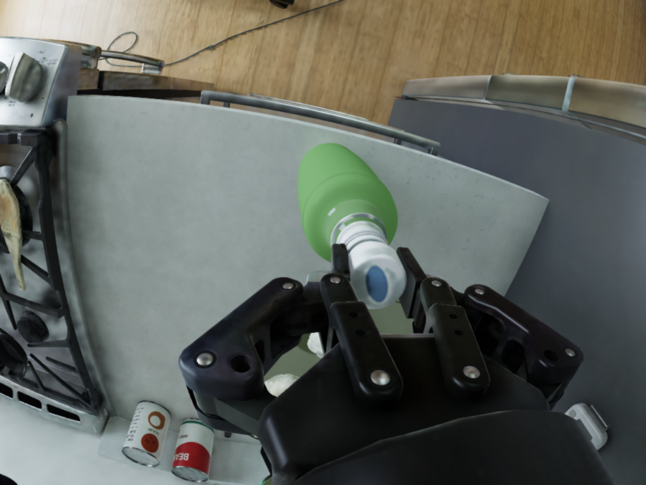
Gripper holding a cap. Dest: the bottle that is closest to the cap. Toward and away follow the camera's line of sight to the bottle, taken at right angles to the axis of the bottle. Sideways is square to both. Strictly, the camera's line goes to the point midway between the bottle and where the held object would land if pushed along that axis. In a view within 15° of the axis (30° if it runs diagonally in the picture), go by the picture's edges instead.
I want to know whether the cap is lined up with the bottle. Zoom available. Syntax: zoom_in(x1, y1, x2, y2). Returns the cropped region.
zoom_in(320, 230, 420, 330)
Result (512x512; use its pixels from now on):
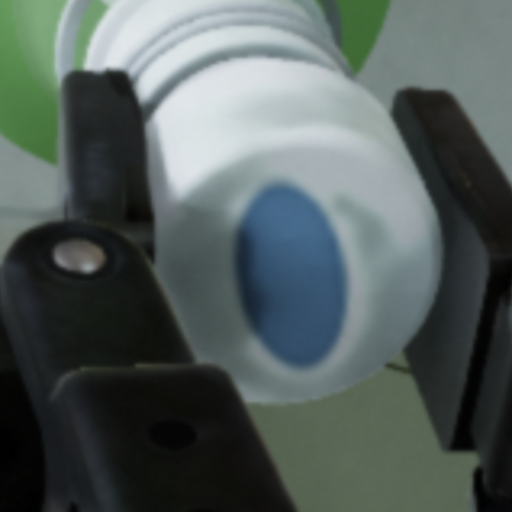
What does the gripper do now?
Tilt the cap's tail end 3° to the right and 5° away from the viewer, pivoting on its leading end. Shift the cap 3.1 mm toward the viewer. Then guide it straight on.
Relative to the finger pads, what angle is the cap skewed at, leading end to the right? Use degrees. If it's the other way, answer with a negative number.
0
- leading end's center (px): (265,194)
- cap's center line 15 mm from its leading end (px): (288,268)
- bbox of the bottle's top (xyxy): [121, 41, 366, 260]
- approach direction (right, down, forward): [-0.09, -0.43, 0.90]
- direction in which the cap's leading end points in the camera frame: [-0.01, -0.39, 0.92]
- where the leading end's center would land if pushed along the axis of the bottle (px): (257,177)
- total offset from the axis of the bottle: 3.1 mm
